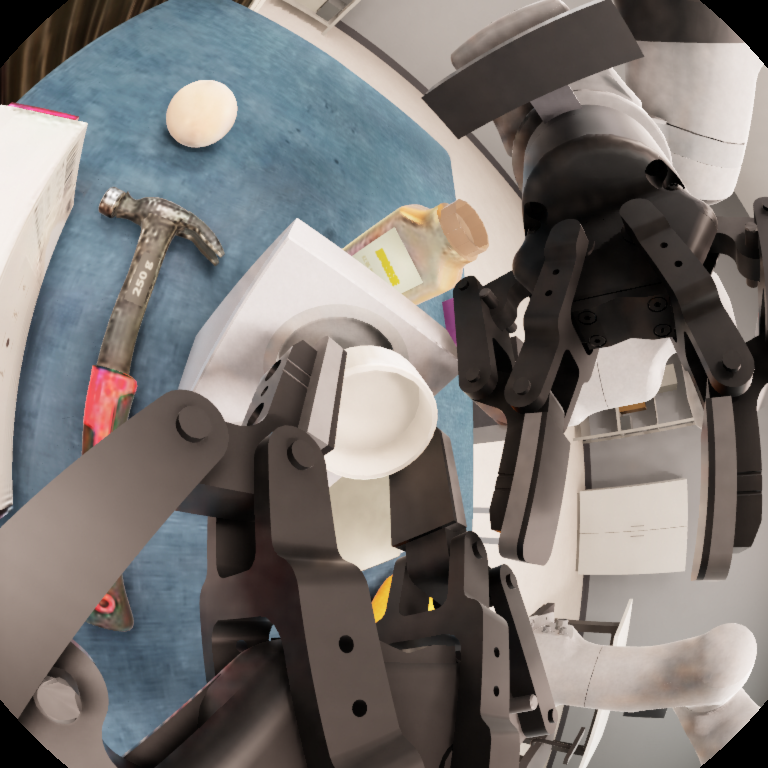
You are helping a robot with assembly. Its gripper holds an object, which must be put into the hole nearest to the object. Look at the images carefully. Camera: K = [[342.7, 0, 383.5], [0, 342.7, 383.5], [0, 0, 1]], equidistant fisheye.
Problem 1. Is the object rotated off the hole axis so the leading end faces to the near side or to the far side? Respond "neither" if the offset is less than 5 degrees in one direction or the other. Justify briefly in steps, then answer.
Leading end at (363, 401)
10 mm back along its center line: (368, 418)
If it were straight, that would be at (366, 423)
The difference has a component of 4.4 px to the near side
At about 2.31 px/mm, that's 4.4 / 2.31 = 1.9 mm
Its back end leans asin(1.9 / 10) = 11° that way, so its leading end points to the far side
Final answer: far side

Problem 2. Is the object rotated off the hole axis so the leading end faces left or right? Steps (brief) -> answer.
Leading end at (363, 401)
10 mm back along its center line: (368, 418)
If it were straight, that would be at (366, 423)
The difference has a component of 2.1 px right
At about 3.27 px/mm, that's 2.1 / 3.27 = 0.6 mm
Its back end leans asin(0.6 / 10) = 3° that way, so its leading end points left
Final answer: left
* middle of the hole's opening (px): (336, 371)
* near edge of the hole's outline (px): (330, 316)
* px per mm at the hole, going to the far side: 2.2
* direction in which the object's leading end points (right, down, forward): [-0.20, -0.45, 0.87]
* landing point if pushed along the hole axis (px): (359, 371)
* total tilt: 12 degrees
